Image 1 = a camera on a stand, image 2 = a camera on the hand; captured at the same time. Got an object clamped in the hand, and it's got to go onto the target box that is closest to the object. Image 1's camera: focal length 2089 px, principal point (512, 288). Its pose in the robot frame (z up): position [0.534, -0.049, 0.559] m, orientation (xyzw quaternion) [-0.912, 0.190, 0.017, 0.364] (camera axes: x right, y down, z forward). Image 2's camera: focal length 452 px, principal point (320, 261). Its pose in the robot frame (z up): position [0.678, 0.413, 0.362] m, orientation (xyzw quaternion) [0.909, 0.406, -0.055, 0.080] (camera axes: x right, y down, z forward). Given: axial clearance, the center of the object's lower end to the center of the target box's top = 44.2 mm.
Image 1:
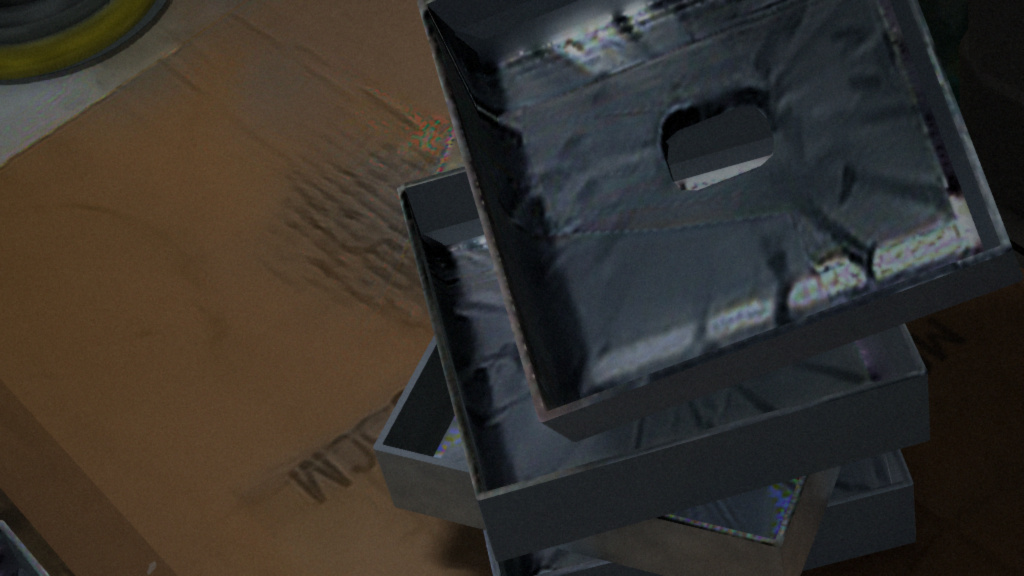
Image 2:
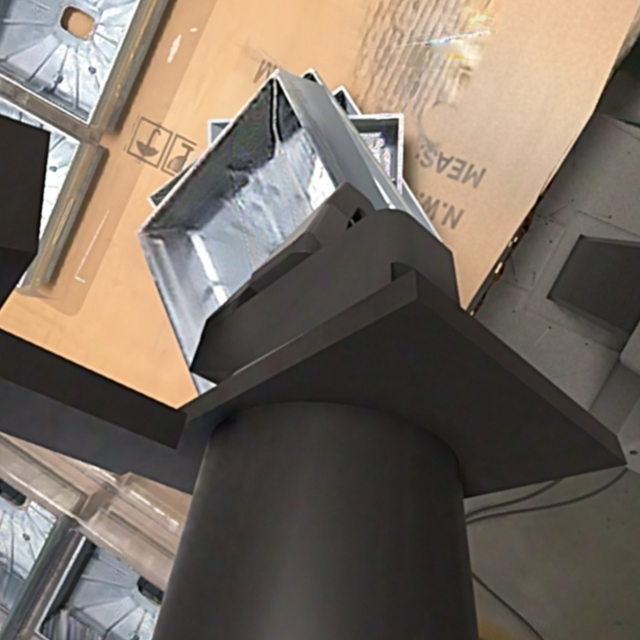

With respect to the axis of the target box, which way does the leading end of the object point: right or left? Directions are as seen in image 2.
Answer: right
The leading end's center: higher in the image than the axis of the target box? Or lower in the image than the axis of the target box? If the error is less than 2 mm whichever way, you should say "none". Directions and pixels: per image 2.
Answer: lower
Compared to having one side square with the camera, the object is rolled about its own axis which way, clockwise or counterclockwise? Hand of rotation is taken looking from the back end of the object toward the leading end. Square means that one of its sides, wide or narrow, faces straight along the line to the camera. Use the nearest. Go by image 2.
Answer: counterclockwise
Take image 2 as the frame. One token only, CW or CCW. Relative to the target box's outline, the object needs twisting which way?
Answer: CCW
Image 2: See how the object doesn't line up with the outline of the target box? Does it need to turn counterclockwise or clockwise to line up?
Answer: counterclockwise
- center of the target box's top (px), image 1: (644, 273)
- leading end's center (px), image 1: (721, 152)
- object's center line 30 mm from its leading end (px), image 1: (695, 119)
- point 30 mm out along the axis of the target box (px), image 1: (631, 204)
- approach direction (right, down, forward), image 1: [0.17, 0.66, 0.73]
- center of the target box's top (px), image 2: (287, 224)
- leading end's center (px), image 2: (291, 275)
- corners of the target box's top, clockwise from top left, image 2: (145, 198), (313, 65), (442, 253), (262, 370)
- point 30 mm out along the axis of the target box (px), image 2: (273, 225)
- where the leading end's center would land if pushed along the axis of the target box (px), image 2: (308, 265)
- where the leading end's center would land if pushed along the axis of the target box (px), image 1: (735, 256)
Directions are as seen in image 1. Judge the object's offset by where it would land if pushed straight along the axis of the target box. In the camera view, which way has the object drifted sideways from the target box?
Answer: To the right
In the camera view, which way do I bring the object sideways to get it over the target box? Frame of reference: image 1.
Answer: To the left
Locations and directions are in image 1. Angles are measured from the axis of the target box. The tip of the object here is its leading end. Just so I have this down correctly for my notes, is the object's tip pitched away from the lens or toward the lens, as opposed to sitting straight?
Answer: Away
